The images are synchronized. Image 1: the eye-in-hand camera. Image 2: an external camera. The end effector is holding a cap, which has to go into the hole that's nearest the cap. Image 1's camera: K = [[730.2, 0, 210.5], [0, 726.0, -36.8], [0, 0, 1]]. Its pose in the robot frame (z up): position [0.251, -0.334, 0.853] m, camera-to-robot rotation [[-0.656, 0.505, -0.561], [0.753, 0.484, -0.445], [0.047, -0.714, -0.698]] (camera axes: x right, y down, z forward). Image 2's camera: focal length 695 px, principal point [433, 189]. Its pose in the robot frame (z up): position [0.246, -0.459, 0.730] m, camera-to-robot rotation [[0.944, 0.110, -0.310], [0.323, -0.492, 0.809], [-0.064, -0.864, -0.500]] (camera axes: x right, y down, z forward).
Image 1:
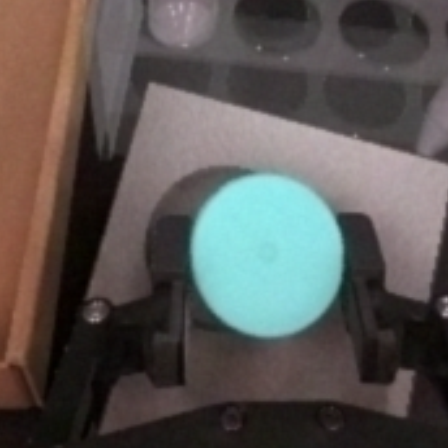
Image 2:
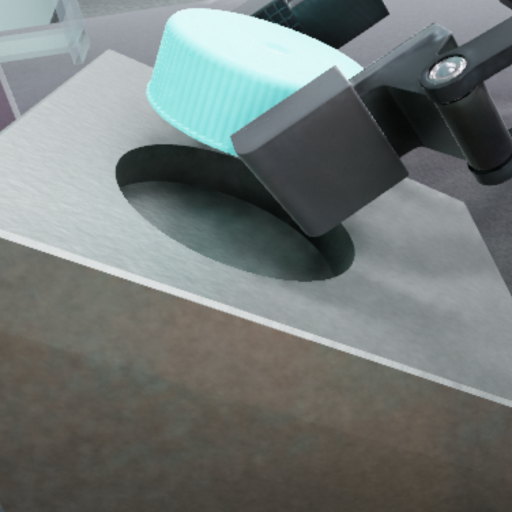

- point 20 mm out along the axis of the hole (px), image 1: [227, 261]
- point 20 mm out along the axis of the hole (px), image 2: [293, 99]
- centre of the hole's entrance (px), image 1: [224, 247]
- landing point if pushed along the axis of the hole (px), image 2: [228, 180]

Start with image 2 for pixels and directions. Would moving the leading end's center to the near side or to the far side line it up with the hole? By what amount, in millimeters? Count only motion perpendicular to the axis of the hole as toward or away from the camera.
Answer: near side, 8.1 mm

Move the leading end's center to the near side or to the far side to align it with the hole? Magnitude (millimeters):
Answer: near side, 8.1 mm
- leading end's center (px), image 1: [263, 250]
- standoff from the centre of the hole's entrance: 12.2 mm
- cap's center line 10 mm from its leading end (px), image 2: [273, 63]
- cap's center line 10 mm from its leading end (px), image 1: [266, 252]

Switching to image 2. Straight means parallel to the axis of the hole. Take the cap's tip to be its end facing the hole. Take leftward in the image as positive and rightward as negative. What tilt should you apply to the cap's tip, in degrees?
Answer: 6°

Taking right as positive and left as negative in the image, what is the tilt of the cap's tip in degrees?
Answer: 6°
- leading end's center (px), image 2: [256, 118]

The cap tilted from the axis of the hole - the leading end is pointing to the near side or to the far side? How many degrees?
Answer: far side, 4 degrees
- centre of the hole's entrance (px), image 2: [243, 207]
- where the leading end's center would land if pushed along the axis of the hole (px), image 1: [259, 242]
